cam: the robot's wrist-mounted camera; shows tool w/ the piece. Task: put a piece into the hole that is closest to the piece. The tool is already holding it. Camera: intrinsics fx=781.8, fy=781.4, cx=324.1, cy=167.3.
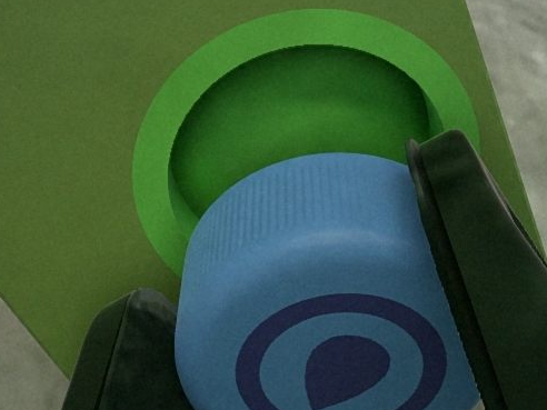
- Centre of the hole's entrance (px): [311, 178]
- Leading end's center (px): [332, 277]
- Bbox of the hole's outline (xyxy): [167, 44, 447, 292]
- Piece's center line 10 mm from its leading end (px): [338, 342]
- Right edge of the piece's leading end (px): [478, 247]
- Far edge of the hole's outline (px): [341, 286]
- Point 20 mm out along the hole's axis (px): [340, 277]
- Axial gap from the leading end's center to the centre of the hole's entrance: 11.4 mm
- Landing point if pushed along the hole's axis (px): [317, 223]
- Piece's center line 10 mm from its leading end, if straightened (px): [349, 336]
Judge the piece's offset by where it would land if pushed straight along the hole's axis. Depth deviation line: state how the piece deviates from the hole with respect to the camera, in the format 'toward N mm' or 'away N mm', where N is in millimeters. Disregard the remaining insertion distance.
away 6.4 mm
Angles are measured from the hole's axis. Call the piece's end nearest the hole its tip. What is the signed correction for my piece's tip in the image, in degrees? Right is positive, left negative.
-7°
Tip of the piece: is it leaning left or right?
Right.
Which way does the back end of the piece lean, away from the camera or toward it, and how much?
Away from the camera, 3 degrees.
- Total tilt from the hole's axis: 7 deg
